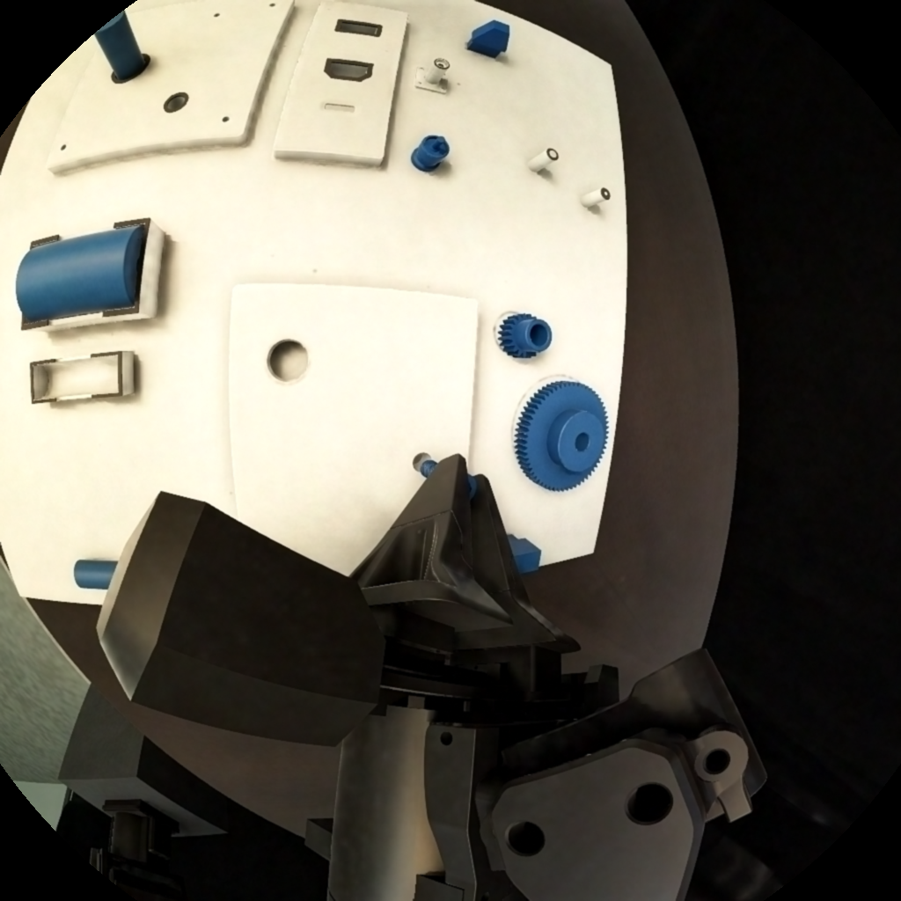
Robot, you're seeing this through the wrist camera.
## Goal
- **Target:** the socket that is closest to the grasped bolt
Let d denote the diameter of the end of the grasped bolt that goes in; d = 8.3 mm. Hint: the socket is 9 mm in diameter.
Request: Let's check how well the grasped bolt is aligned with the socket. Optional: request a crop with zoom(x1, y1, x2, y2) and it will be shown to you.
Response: zoom(380, 430, 480, 530)
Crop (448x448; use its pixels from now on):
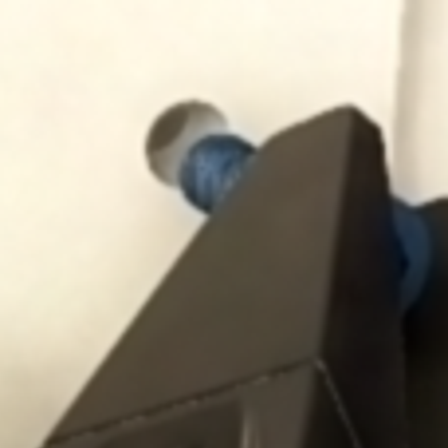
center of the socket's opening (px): (189, 145)
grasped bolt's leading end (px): (215, 170)
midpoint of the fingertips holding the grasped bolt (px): (356, 168)
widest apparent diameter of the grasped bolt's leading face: 83 px
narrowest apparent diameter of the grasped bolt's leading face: 67 px
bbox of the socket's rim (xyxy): [146, 102, 232, 189]
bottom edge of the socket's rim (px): (190, 189)
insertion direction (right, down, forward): [-0.38, -0.23, 0.90]
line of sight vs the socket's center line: 24°
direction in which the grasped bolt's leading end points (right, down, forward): [-0.54, -0.27, 0.80]
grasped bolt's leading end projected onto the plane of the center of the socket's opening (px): (211, 167)
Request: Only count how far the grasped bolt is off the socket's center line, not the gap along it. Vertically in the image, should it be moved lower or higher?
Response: Higher
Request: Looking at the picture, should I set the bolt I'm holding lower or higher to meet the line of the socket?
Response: higher
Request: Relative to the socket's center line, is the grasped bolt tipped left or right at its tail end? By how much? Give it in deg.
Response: Can't tell exactly from this view: somewhere between 7° right and 34° right. A closer look or another angle would help.
